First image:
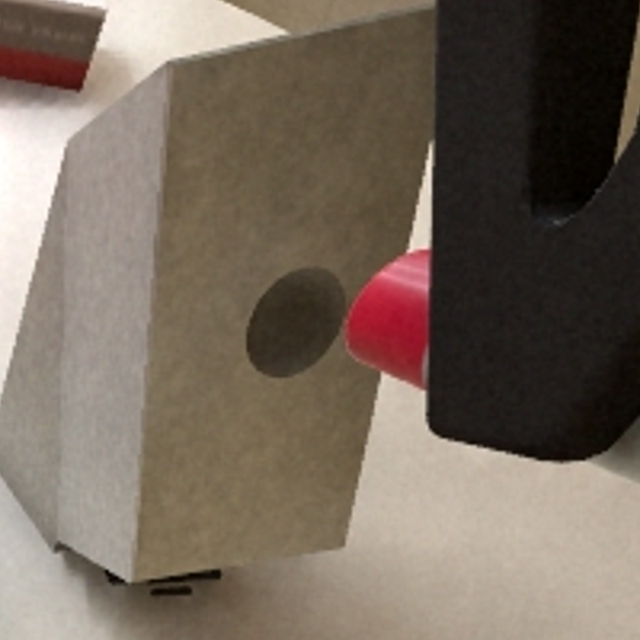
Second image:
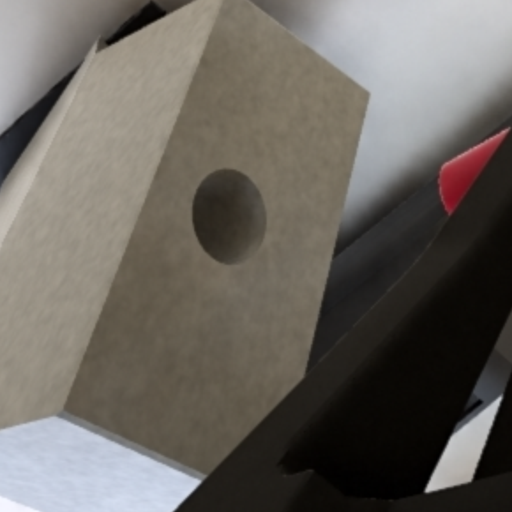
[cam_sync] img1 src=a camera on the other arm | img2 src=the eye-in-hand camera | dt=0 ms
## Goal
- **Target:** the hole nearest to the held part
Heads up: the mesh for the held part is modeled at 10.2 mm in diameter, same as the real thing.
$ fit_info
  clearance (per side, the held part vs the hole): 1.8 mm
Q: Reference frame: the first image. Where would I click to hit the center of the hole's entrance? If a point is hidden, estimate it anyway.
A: [295, 324]
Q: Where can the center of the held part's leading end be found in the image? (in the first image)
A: [390, 306]
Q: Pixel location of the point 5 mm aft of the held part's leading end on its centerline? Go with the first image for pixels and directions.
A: [420, 316]
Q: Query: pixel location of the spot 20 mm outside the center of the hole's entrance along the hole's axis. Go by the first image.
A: [393, 315]
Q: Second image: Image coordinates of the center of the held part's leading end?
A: [453, 203]
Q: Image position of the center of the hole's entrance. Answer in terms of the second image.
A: [230, 215]
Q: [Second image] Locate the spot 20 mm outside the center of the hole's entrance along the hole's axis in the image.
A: [323, 181]
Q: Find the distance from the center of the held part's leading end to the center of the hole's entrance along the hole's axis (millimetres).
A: 34.9 mm
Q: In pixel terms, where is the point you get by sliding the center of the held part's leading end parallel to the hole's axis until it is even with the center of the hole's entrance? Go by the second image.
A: [280, 260]
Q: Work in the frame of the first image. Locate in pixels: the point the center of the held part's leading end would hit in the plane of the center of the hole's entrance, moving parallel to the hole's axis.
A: [219, 324]
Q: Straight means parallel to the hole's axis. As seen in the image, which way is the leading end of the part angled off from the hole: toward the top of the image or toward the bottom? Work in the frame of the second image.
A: bottom
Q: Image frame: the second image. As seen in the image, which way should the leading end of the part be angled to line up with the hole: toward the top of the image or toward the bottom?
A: top
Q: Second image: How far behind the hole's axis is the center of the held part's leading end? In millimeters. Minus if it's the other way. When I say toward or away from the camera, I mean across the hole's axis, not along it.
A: 7.3
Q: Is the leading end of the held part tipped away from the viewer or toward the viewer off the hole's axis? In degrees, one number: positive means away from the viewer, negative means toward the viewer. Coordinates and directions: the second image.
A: -10
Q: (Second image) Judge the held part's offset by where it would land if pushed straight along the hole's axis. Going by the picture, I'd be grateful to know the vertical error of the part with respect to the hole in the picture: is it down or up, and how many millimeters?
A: Down, 8.4 mm
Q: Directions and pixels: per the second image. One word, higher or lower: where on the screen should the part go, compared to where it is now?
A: higher
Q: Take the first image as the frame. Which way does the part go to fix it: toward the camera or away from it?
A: Away from the camera, 11.1 mm.
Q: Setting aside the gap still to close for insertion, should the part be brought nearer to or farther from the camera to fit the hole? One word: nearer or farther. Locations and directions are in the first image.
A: farther
